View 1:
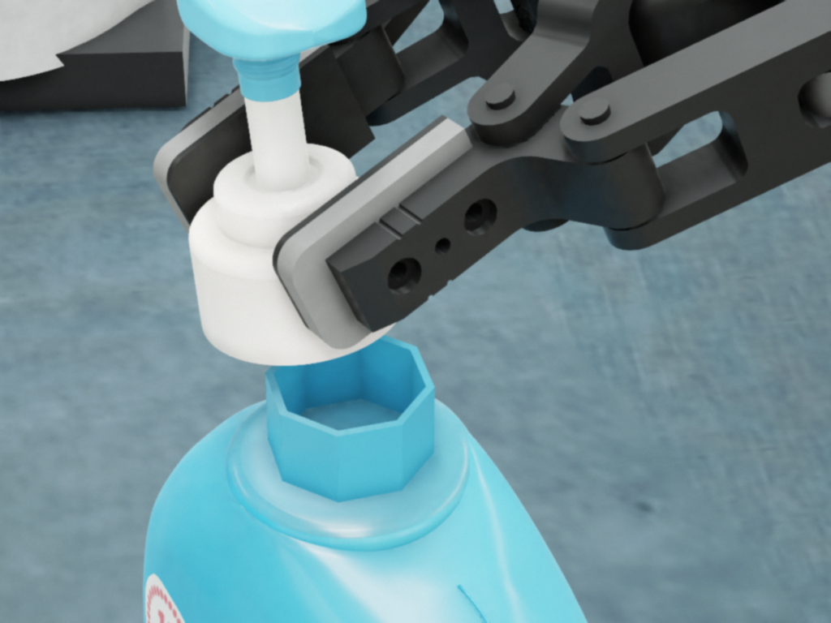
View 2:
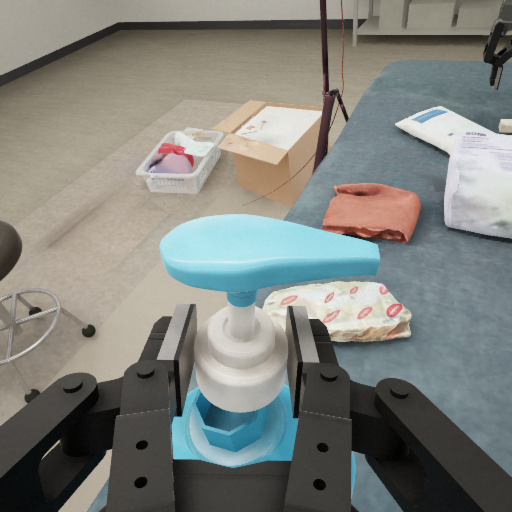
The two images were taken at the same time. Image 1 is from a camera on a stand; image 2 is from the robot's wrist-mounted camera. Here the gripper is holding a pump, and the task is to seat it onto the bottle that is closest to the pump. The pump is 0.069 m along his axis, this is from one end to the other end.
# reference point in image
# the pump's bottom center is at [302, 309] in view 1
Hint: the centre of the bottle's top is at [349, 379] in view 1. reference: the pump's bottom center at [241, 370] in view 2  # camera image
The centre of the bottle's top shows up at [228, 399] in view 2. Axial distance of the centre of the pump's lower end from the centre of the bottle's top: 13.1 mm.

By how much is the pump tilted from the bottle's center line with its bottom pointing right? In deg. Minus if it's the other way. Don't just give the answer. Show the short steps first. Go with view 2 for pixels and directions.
Bottom at [241, 370]
50 mm back along its center line: [241, 281]
If it were straight, that would be at [217, 284]
The difference has a component of 24.1 px right
At about 3.16 px/mm, that's 24.1 / 3.16 = 7.6 mm
Its upper end leans asin(7.6 / 50) = 9° that way, so its bottom points left
=> -9
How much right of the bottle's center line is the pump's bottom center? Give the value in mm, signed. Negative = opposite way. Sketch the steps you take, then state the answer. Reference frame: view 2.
Bottom at [241, 370], bottle at [228, 399]
Gap along the axis ≈ 13.1 mm
Pushed straight on, it lands at [245, 387]
Its miss has a component of 20.6 px right
Scale that way ≈ 2.44 px/mm
Offset = 20.6 / 2.44 = 8.4 mm
=> 8.4
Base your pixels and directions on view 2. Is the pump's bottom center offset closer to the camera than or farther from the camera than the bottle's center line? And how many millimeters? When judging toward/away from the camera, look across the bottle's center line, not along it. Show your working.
View 2: bottom at [241, 370], bottle at [228, 399]
View 1: bottom at [302, 309], bottle at [349, 379]
Let g be the gap along the axis, d the offset away from view 2's camera, and s the offset to the right in view 2
s ≈ 8.4 mm
In view 2 it looks 8.3 mm out along the axis: 0.51 g + 0.86 d - 0.04 s = 8.3
In view 1 it looks 12.4 mm out along the axis: 0.76 g - 0.49 d + 0.42 s = 12.4
Solving: g = 13.1 mm, d = 2.3 mm
=> 2.3 mm farther
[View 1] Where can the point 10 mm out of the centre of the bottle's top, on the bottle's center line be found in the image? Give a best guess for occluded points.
[349, 335]
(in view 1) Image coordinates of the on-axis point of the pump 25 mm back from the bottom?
[284, 184]
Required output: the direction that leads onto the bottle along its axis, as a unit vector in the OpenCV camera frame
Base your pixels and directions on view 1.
[0.00, 0.78, 0.63]
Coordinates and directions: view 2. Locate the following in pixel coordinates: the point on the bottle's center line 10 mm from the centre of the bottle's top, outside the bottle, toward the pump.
[223, 386]
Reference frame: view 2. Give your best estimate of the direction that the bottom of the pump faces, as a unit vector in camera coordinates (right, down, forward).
[-0.03, 0.75, 0.66]
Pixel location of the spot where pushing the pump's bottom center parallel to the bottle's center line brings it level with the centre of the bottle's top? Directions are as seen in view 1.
[304, 366]
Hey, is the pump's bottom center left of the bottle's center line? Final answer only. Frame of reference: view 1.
Yes
